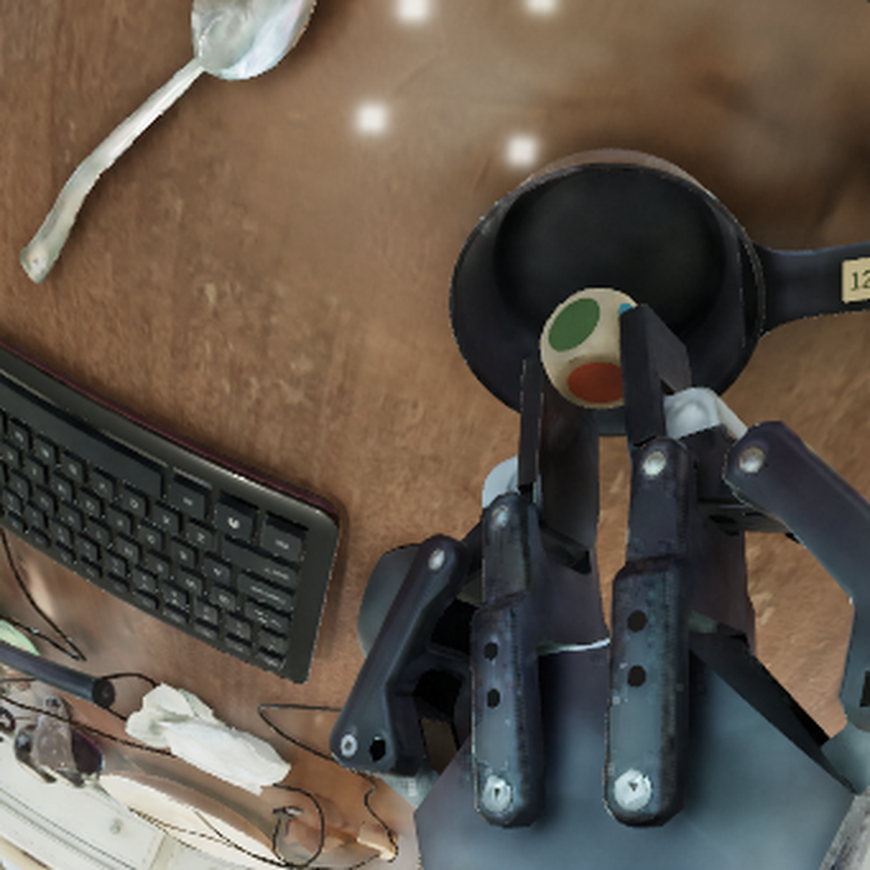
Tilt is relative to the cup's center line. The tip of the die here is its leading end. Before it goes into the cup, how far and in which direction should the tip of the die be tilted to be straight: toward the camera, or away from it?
18° away from the camera

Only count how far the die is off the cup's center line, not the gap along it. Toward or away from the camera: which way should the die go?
Away from the camera

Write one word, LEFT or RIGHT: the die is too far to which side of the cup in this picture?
LEFT
